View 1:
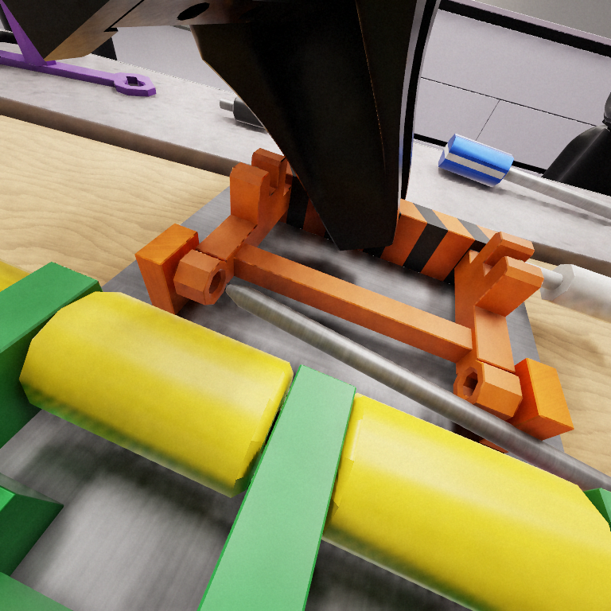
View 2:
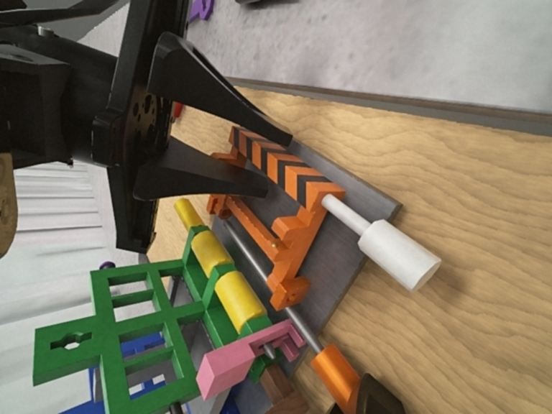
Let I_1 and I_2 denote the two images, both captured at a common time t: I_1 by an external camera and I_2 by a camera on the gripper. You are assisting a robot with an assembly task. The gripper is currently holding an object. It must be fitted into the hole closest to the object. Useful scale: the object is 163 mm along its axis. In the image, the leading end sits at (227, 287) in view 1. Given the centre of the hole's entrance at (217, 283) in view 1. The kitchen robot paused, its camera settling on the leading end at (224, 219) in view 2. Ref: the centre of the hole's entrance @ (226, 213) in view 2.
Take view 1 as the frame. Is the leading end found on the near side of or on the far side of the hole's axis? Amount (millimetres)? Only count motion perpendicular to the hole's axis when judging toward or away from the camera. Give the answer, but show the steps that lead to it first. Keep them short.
View 1: leading end at (227, 287), hole at (217, 283)
View 2: leading end at (224, 219), hole at (226, 213)
Let g be the gap along the axis, d the offset away from view 1's camera, and s the offset downward in view 1
s ≈ 0.0 mm
In view 1 it looks 2.9 mm out along the axis: 0.92 g + 0.39 d = 2.9
In view 2 it looks -4.4 mm across the axis (right is positive): 1.0 d - 0.09 s = -4.4
Solving: g = 5.0 mm, d = -4.4 mm
Final answer: near side, 4.4 mm
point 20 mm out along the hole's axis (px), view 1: (282, 309)
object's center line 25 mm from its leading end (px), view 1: (311, 332)
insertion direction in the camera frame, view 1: [-0.93, -0.36, 0.09]
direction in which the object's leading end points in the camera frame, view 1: [-0.88, -0.46, 0.09]
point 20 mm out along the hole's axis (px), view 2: (237, 227)
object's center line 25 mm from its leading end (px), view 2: (239, 241)
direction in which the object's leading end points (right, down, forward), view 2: [-0.57, -0.61, 0.55]
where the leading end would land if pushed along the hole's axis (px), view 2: (221, 216)
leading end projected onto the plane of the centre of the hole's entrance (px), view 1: (211, 281)
